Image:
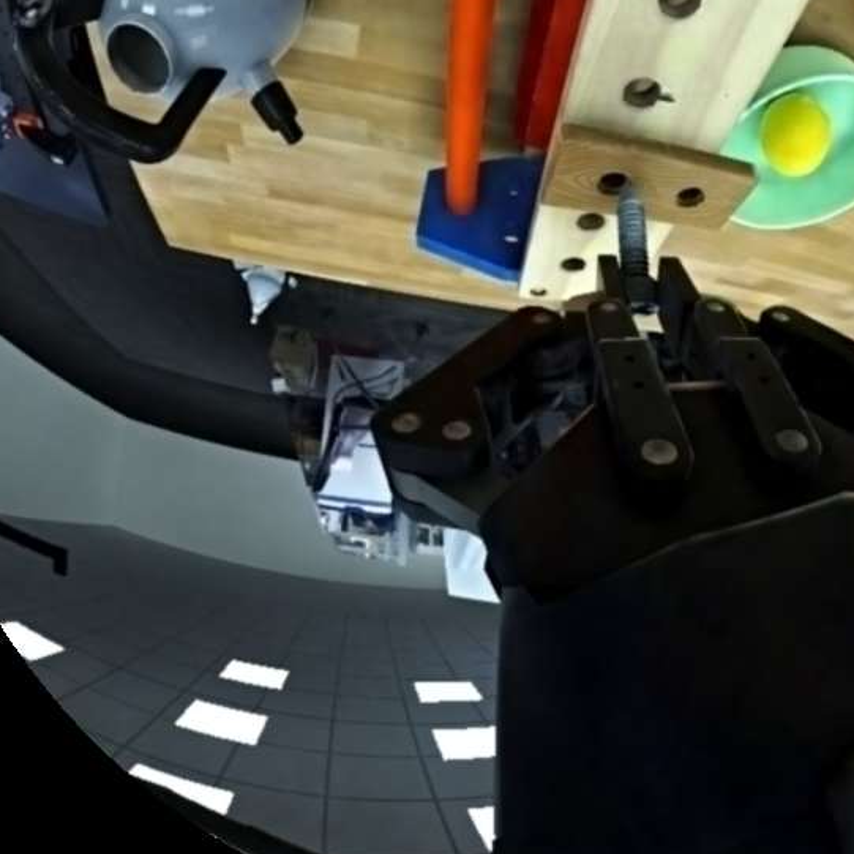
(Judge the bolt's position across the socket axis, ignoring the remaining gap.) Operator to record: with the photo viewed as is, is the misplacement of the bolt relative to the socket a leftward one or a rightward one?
Rightward
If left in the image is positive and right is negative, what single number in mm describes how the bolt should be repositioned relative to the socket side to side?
+6.2 mm
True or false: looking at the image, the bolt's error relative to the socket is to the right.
True
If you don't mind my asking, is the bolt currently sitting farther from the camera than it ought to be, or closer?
farther
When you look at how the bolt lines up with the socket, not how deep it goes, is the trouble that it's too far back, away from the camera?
Yes
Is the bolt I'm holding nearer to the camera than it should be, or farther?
It's farther than it should be.
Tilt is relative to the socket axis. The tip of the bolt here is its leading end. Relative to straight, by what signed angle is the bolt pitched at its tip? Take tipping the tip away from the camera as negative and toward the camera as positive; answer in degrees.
+6°
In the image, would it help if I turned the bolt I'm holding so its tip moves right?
No
